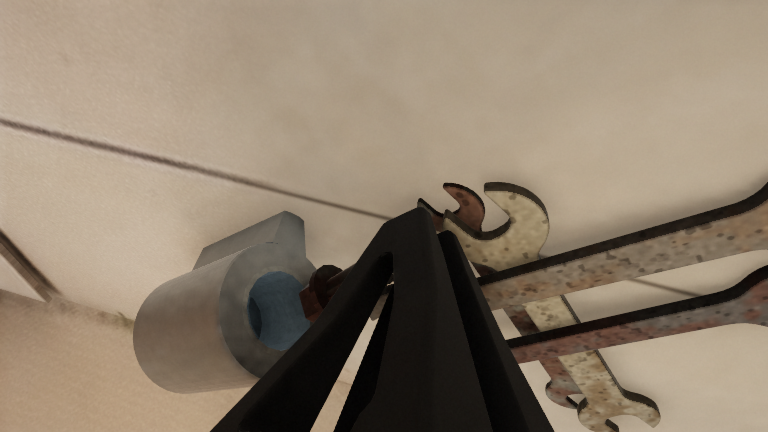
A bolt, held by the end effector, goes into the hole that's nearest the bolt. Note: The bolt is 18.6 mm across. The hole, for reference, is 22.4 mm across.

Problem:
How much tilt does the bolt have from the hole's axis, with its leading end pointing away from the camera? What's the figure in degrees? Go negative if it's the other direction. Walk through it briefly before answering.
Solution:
Leading end at [317, 305]
10 mm back along its center line: [340, 292]
If it were straight, that would be at [340, 299]
The difference has a component of 2.1 px further from the camera
At about 2.41 px/mm, that's 2.1 / 2.41 = 0.9 mm
Its back end leans asin(0.9 / 10) = 5° that way, so its leading end points nearer to the camera
So: -5
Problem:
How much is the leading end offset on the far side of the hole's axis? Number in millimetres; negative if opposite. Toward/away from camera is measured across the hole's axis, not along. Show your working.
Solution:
Leading end at [317, 305], hole at [281, 309]
Gap along the axis ≈ 2.5 mm
Pushed straight in, it lands at [312, 306]
Its miss has a component of 31.2 px further from the camera
Scale that way ≈ 2.62 px/mm
Offset = 31.2 / 2.62 = 11.9 mm
So: 11.9
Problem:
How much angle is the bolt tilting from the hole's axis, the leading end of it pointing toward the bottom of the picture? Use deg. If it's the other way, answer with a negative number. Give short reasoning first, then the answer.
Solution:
Leading end at [317, 305]
10 mm back along its center line: [340, 292]
If it were straight, that would be at [340, 299]
The difference has a component of 7.4 px toward the top of the picture
At about 3.45 px/mm, that's 7.4 / 3.45 = 2.1 mm
Its back end leans asin(2.1 / 10) = 12° that way, so its leading end points toward the bottom of the picture
So: 12
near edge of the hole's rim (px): [247, 318]
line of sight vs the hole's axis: 39 degrees
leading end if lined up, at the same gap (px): [286, 308]
